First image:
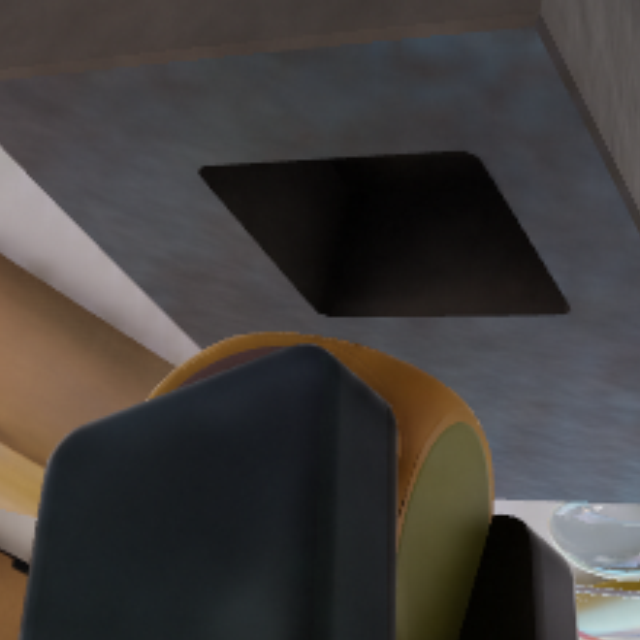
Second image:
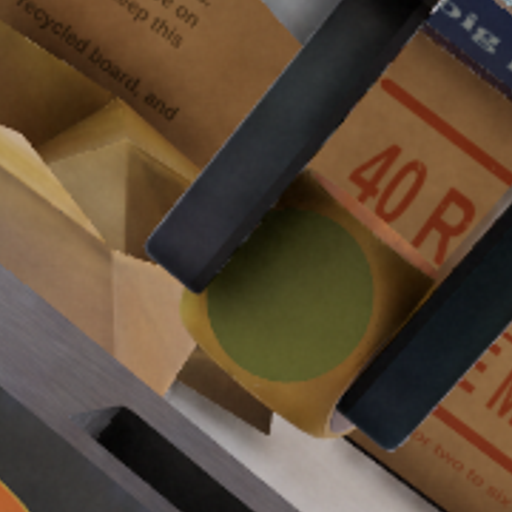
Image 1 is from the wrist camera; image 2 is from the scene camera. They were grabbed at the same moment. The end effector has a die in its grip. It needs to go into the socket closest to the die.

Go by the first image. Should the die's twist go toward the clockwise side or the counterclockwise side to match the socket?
counterclockwise
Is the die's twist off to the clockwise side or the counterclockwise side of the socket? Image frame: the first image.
clockwise
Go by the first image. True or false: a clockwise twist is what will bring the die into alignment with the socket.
False
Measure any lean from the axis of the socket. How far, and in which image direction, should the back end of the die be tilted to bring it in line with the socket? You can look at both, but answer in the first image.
4° to the right
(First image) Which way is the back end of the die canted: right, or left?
It's canted left.
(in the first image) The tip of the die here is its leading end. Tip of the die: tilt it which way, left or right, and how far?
4° to the left
